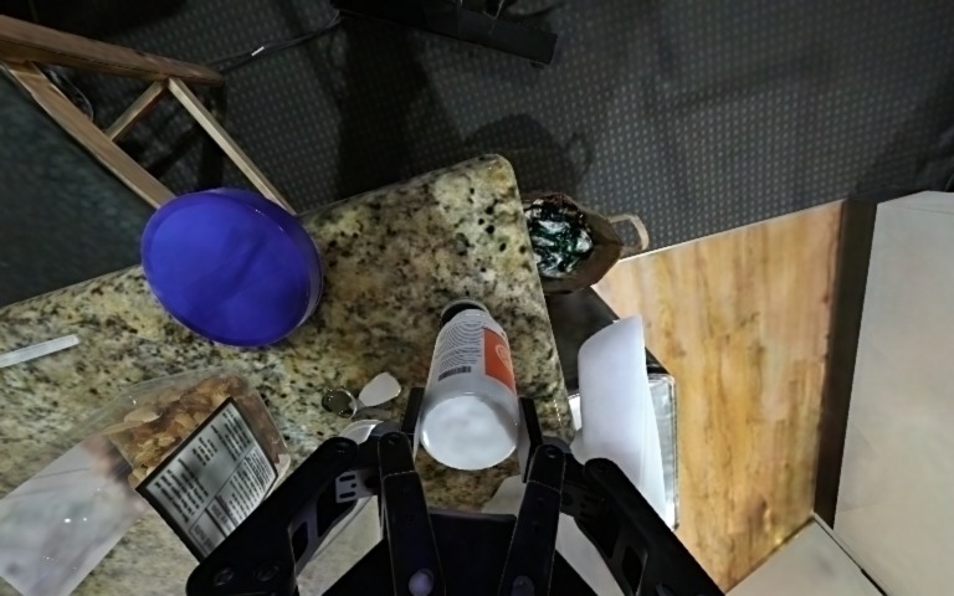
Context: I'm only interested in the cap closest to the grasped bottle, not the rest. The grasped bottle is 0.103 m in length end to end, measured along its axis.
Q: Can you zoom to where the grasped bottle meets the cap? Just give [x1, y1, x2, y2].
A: [340, 260, 580, 500]
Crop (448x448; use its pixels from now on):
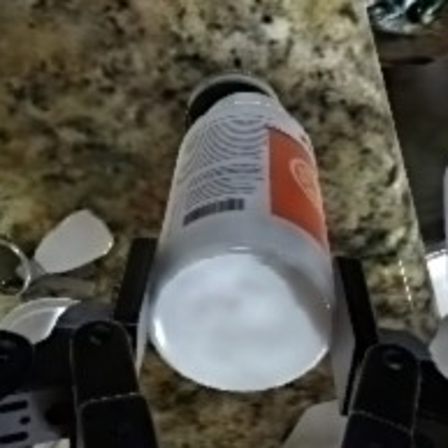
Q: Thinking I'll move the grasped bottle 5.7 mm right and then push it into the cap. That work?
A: No. That move goes the wrong way. Shift the grasped bottle 5.7 mm left. Then push it straight in.
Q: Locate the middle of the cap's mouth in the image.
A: (233, 126)
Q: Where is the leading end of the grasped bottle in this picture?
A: (247, 133)
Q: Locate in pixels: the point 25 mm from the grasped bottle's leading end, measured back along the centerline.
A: (246, 165)
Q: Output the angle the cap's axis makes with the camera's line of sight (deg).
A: 27
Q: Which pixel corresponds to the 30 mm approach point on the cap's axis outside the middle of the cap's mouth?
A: (231, 162)
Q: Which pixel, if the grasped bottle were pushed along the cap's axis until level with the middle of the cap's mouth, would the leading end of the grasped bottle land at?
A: (247, 127)
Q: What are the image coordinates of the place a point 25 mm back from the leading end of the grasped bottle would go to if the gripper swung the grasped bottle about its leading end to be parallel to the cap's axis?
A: (247, 164)
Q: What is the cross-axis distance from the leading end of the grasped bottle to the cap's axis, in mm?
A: 5.8
